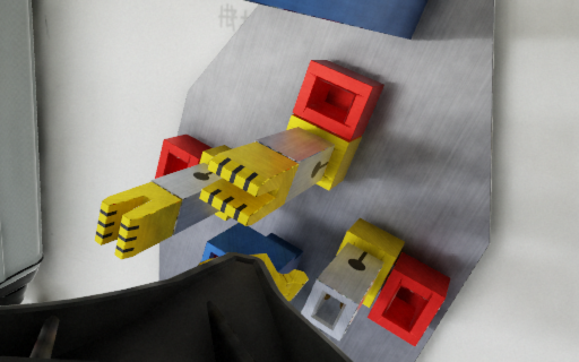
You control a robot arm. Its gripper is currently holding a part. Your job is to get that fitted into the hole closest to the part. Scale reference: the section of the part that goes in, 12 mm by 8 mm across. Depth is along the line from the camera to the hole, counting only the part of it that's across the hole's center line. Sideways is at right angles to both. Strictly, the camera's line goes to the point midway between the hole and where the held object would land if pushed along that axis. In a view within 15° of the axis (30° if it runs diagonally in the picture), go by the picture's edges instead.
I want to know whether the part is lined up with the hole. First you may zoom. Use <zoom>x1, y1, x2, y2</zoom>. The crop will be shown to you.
<zoom>200, 170, 380, 350</zoom>
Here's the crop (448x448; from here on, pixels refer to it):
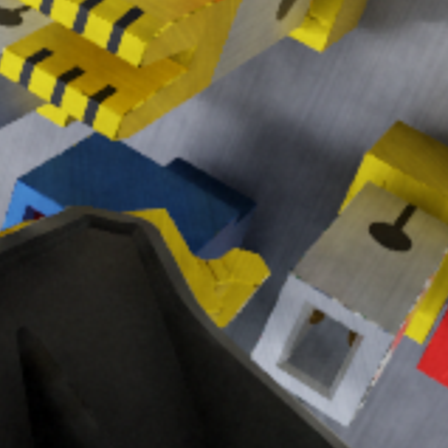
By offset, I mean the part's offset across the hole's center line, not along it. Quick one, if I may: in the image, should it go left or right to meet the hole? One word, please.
right
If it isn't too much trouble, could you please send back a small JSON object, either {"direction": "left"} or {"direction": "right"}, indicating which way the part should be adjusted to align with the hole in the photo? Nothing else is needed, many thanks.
{"direction": "right"}
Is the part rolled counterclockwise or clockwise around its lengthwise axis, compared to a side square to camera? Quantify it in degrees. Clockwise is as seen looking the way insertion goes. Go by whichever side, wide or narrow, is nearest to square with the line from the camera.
31° counterclockwise
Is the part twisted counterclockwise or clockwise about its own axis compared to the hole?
Clockwise
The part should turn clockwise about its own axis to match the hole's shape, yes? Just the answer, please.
No
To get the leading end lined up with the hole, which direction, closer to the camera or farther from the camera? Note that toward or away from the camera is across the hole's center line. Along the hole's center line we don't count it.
Farther
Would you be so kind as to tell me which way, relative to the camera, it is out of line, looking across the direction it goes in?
Toward the camera
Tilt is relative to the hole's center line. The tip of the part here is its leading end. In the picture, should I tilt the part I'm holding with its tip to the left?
Yes
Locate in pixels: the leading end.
(248, 284)
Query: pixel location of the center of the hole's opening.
(318, 351)
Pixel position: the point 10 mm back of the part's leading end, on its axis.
(205, 291)
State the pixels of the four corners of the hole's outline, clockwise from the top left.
(307, 304), (360, 336), (329, 397), (278, 364)
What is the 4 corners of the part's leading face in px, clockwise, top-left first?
(257, 250), (273, 275), (238, 318), (223, 293)
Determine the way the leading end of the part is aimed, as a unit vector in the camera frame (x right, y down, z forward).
[0.73, 0.04, 0.69]
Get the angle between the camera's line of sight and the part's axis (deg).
46
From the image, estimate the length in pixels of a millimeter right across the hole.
5.9
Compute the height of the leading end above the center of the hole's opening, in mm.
3.5
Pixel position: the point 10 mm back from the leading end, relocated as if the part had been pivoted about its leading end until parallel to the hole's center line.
(223, 311)
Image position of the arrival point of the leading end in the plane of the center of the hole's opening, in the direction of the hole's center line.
(256, 275)
